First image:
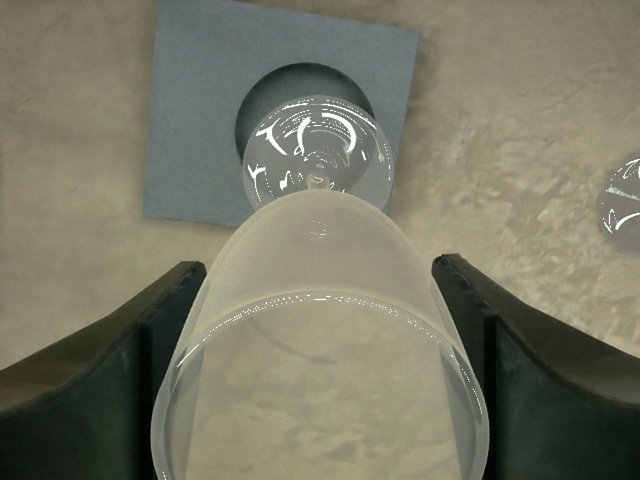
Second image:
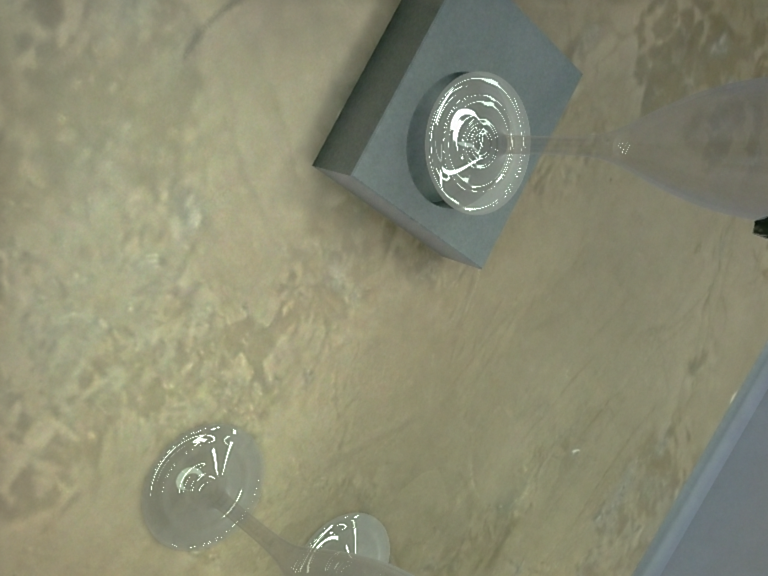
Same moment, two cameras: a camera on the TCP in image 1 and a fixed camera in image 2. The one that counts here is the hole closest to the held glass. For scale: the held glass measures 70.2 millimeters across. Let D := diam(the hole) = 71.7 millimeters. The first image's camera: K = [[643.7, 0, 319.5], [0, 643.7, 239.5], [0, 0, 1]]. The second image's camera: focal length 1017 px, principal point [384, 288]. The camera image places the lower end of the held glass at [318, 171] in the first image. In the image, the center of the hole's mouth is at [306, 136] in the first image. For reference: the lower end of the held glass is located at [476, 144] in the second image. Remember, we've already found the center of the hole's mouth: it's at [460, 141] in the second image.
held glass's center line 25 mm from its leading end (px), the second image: [513, 144]
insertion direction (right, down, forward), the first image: [-0.12, -0.28, 0.95]

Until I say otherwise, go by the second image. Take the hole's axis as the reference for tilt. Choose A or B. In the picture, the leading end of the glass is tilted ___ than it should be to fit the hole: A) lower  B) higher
A

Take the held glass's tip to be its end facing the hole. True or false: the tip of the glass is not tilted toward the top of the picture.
True
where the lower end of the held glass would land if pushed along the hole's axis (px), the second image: [441, 137]
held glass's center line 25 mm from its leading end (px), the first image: [318, 183]
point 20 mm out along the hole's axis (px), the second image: [486, 146]

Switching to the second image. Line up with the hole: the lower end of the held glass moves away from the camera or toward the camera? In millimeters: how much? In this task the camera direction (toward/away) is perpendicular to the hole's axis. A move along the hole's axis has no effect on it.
13.2 mm away

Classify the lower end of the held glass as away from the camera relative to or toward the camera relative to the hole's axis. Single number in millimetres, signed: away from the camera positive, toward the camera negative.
-13.2
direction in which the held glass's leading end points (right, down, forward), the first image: [0.00, -0.31, 0.95]
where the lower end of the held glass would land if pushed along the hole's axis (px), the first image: [311, 161]
